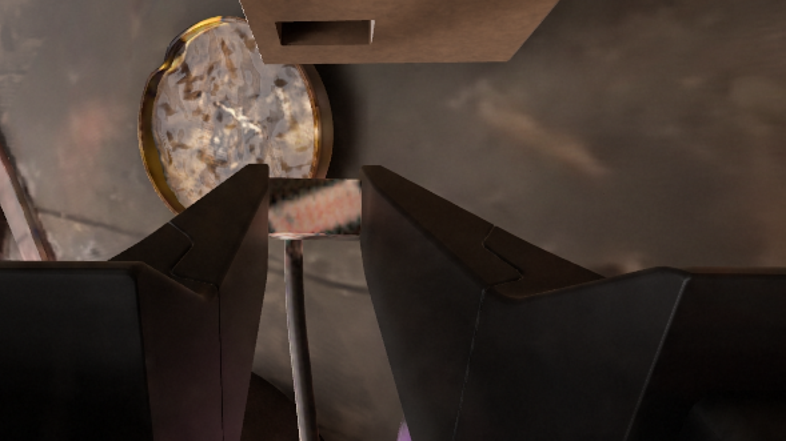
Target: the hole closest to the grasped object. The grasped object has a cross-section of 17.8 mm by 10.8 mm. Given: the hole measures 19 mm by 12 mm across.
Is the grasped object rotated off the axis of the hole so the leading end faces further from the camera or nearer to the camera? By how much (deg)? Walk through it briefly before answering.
Leading end at (314, 183)
30 mm back along its center line: (309, 347)
If it were straight, that would be at (312, 346)
The difference has a component of 1.7 px nearer to the camera
At about 0.83 px/mm, that's 1.7 / 0.83 = 2.0 mm
Its back end leans asin(2.0 / 30) = 4° that way, so its leading end points further from the camera
=> 4 deg further
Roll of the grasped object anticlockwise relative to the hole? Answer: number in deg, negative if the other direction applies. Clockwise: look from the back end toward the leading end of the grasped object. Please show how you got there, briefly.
Across its leading end, its midline runs from (268, 182) to (360, 184)
Matched to the hole, that would run from (268, 182) to (360, 184)
So it's rolled about 0°
=> 0
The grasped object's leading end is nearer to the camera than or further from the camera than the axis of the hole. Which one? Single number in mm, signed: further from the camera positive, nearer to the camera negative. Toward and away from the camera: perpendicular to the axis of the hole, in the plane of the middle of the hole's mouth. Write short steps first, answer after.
Leading end at (314, 183), hole at (325, 33)
Gap along the axis ≈ 30.0 mm
Pushed straight in, it lands at (315, 38)
Its miss has a component of 4.4 px further from the camera
Scale that way ≈ 1.99 px/mm
Offset = 4.4 / 1.99 = 2.2 mm
=> 2.2
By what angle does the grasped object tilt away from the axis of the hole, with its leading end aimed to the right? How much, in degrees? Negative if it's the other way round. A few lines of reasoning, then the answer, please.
Leading end at (314, 183)
30 mm back along its center line: (309, 347)
If it were straight, that would be at (312, 346)
The difference has a component of 2.7 px to the left
At about 5.52 px/mm, that's 2.7 / 5.52 = 0.5 mm
Its back end leans asin(0.5 / 30) = 1° that way, so its leading end points to the right
=> 1
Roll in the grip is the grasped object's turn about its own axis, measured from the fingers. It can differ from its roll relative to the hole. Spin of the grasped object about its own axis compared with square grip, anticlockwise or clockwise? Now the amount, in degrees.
7 deg anticlockwise
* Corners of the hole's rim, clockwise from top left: (274, 21), (374, 19), (371, 44), (281, 45)
